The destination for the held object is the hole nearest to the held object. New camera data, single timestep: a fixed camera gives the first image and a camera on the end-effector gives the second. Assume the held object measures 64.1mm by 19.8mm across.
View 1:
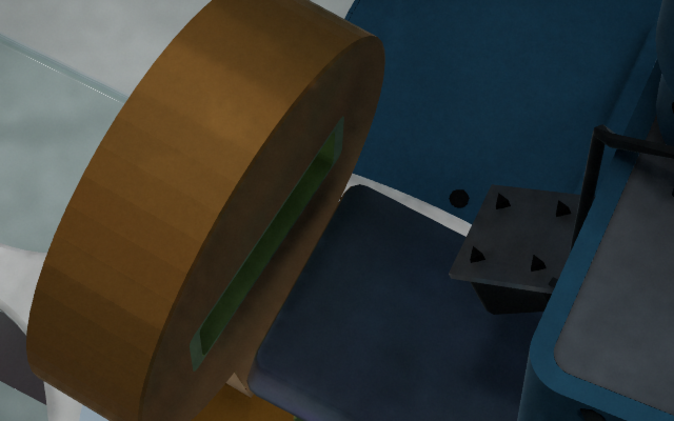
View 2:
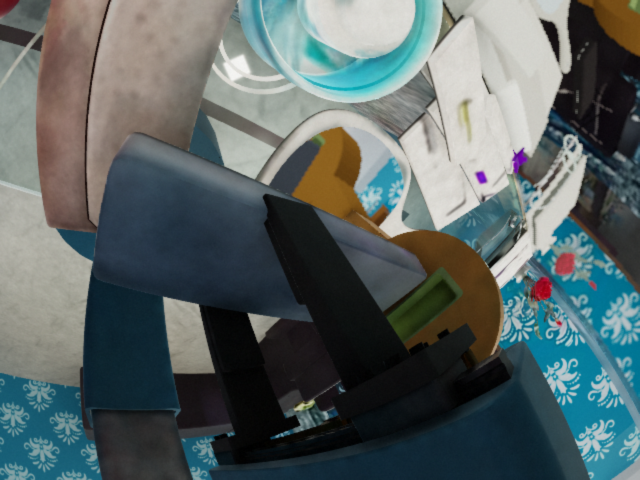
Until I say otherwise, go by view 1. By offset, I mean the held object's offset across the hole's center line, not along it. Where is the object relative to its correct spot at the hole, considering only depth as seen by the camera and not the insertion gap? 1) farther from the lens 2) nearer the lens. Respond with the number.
1
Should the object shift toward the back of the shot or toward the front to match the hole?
Toward the front
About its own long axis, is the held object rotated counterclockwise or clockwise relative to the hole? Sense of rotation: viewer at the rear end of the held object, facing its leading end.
clockwise
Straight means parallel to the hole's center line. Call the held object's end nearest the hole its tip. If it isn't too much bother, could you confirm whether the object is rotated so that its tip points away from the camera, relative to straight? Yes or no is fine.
No
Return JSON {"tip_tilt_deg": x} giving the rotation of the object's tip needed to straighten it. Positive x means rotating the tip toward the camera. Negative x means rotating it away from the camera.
{"tip_tilt_deg": -7.1}
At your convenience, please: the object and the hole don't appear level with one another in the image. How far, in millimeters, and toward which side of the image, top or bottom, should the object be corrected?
Toward the top, 5.3 mm
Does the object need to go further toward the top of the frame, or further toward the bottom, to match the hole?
Further toward the top
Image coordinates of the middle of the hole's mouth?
(269, 243)
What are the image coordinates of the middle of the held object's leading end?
(296, 281)
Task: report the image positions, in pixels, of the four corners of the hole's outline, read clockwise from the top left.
(335, 128), (333, 163), (203, 358), (199, 330)
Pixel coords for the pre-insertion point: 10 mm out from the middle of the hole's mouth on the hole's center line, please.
(301, 261)
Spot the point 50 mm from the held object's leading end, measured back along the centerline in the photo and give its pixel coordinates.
(459, 365)
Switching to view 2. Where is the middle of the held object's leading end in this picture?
(388, 292)
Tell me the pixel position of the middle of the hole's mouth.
(411, 315)
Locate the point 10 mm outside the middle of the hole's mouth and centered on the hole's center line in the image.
(405, 315)
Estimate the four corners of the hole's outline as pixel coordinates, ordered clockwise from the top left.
(369, 331), (438, 271), (457, 296), (384, 355)
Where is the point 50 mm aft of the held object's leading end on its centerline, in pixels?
(338, 280)
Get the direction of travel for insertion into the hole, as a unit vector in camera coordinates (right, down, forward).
[0.66, 0.26, 0.71]
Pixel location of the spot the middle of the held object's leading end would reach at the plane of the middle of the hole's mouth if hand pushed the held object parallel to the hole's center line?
(393, 293)
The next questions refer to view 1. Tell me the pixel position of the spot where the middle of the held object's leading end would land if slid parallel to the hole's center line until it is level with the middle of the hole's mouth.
(273, 267)
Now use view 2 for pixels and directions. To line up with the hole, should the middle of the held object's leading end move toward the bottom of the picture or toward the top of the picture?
down
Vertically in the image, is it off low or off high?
High
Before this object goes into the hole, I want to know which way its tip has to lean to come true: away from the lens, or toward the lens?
Away from the lens
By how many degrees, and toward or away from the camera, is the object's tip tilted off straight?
7.4 degrees, toward the camera.
